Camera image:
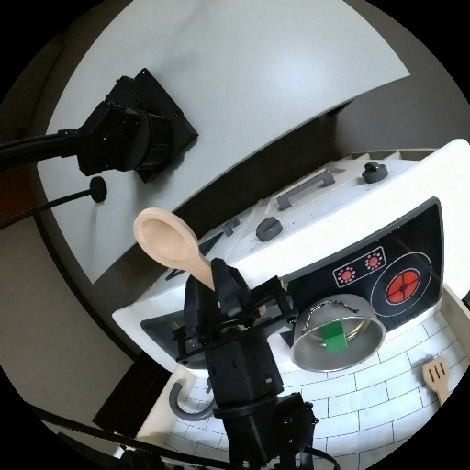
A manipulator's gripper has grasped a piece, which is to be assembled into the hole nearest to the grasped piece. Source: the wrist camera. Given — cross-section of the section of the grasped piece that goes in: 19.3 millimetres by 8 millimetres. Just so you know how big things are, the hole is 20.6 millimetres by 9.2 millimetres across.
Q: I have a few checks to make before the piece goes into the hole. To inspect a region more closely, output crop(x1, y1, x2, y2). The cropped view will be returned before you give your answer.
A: crop(220, 270, 320, 370)
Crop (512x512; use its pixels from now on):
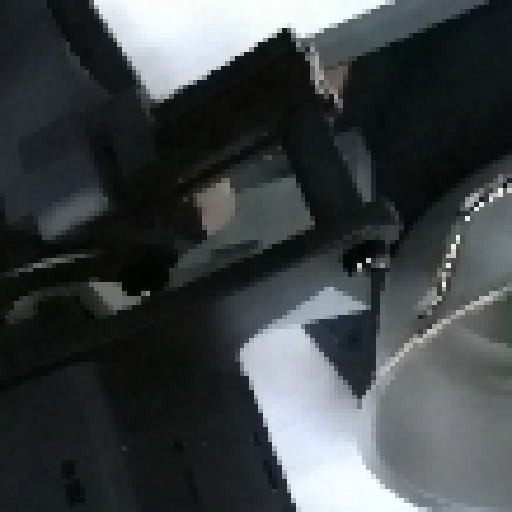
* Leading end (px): (208, 218)
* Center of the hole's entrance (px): (215, 239)
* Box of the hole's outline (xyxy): [173, 208, 260, 269]
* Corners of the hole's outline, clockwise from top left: (173, 230), (258, 208), (260, 249), (174, 269)
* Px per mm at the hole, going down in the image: 4.7
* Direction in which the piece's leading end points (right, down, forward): [0.60, 0.63, 0.49]
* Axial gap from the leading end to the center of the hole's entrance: 3.4 mm
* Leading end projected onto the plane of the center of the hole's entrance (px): (216, 223)

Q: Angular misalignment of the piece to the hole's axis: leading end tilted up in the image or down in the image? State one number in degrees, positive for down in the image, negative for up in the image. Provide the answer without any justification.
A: 3

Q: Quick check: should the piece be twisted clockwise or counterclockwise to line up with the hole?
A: clockwise

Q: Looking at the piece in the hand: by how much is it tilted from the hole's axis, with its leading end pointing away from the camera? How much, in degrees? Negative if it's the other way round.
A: -3

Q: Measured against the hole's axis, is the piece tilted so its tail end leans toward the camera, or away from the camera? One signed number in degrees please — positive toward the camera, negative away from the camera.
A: -3

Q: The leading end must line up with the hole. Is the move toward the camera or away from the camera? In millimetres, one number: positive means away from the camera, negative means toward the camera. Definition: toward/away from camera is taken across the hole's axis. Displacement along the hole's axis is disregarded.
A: -2.0

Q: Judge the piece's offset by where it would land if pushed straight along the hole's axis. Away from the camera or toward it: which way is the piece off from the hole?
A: away
